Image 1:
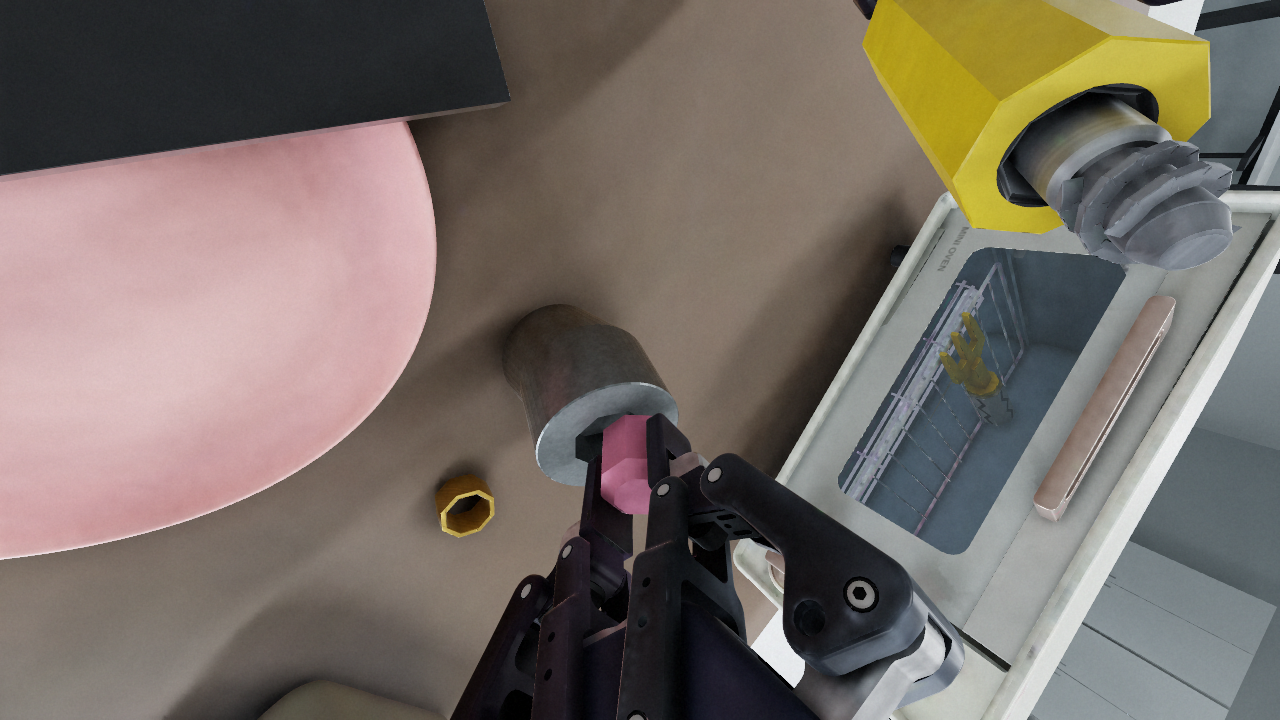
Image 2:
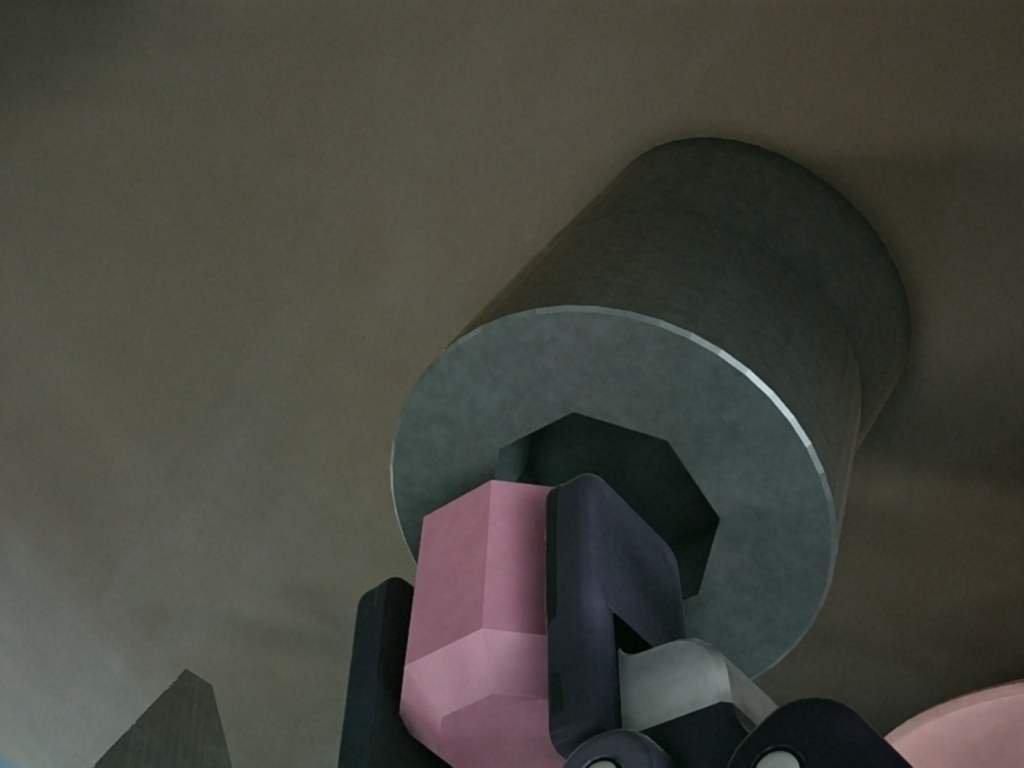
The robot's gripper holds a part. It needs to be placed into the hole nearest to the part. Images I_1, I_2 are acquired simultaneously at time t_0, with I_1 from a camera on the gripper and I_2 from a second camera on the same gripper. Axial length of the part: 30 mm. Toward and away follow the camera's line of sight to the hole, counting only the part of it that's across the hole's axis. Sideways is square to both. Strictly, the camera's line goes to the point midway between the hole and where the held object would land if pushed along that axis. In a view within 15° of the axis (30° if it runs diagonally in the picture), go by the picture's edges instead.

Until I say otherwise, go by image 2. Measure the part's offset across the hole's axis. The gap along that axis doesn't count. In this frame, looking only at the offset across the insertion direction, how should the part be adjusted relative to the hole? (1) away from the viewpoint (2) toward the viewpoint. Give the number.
2
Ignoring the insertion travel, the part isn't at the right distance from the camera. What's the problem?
It's too far from the camera.
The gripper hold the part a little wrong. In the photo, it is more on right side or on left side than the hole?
Left side
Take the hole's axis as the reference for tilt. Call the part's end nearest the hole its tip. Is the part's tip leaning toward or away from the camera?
It's leaning toward the camera.
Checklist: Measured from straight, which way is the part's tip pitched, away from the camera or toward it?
The tip is pitched 4.1° toward the camera.
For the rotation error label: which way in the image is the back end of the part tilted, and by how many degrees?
Right, 20.5°
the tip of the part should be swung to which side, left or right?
right
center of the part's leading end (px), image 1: [636, 441]
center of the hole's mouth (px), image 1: [611, 439]
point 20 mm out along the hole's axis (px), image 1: [626, 477]
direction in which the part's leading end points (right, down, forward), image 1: [-0.05, -0.51, 0.86]
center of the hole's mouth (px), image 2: [598, 521]
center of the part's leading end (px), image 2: [521, 556]
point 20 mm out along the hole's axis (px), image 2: [555, 605]
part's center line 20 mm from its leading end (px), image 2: [517, 674]
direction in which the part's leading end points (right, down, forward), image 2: [0.03, -0.62, 0.79]
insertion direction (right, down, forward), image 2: [0.33, -0.42, 0.84]
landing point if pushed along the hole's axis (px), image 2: [537, 528]
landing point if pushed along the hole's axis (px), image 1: [630, 428]
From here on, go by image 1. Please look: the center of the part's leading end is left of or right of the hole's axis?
right
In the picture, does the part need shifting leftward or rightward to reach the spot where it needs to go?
It needs shifting leftward.
